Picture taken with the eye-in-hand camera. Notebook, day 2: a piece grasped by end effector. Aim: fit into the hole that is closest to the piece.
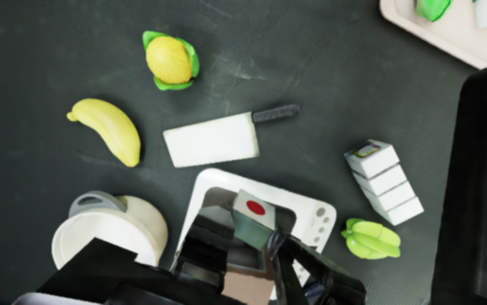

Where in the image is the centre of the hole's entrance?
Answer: [243, 249]
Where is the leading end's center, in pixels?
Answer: [244, 226]
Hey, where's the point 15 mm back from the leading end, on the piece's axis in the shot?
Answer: [252, 213]
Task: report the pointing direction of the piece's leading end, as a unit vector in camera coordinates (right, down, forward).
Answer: [-0.44, 0.86, 0.26]
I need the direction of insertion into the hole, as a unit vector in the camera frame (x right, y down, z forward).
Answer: [-0.24, 0.94, 0.23]
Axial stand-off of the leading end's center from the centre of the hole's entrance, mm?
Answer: 30.6 mm
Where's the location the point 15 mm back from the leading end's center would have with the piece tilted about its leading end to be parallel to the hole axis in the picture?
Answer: [248, 212]
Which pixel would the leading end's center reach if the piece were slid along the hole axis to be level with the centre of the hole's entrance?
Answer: [236, 254]
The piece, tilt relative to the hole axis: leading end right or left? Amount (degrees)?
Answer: 13 degrees left
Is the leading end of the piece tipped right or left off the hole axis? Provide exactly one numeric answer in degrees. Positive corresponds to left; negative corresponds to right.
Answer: +13
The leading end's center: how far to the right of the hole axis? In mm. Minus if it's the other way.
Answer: -4.4
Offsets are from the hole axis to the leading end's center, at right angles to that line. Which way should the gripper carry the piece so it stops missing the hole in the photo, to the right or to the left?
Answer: It should carry it to the right.
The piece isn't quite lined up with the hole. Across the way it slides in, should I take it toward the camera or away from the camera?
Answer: away
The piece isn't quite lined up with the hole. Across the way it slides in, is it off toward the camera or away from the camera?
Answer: toward
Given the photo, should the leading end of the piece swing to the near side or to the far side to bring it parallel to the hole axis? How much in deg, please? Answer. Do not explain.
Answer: 1 degree to the near side
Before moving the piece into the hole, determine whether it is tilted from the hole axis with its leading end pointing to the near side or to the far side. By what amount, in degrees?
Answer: 1 degree to the far side
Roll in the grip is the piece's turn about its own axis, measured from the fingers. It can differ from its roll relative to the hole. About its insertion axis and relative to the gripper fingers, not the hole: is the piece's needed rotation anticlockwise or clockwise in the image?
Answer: anticlockwise
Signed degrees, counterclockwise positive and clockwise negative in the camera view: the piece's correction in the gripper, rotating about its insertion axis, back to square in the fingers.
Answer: 9°
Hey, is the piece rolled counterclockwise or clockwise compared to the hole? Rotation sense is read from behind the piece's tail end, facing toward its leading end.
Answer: Clockwise
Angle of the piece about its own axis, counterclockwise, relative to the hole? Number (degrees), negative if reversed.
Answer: -9
